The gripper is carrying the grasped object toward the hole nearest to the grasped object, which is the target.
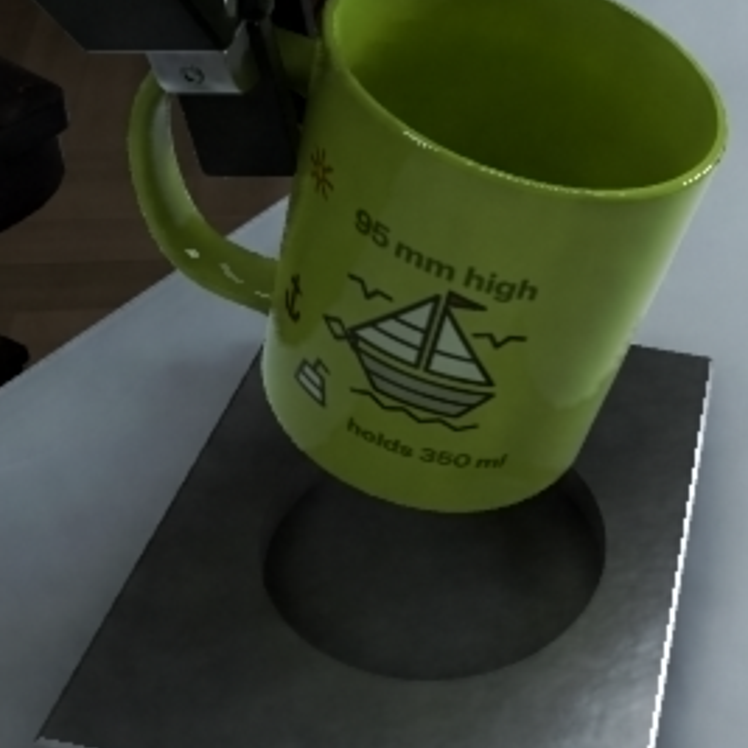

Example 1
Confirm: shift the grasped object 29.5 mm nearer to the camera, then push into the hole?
Not yet. Tilt the grasped object's upper end 13° to the left and 3° further from the camera, pivoting on its bottom. Then make that move, and guide it straight in.
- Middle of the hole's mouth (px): [434, 534]
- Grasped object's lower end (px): [429, 382]
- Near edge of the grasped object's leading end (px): [428, 512]
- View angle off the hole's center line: 41°
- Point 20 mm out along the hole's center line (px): [433, 479]
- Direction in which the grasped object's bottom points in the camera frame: [-0.29, 0.69, 0.67]
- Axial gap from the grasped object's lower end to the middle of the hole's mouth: 24.4 mm
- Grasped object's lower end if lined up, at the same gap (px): [433, 466]
